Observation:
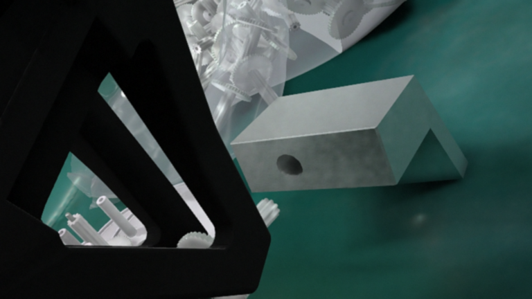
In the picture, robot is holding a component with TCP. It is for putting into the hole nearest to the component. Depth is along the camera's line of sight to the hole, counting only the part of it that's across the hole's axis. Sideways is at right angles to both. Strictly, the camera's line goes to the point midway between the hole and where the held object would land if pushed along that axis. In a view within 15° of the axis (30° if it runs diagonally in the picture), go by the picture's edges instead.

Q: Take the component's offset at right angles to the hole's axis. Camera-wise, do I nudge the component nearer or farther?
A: nearer

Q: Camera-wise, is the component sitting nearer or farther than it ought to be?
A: farther

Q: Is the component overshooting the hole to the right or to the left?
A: right
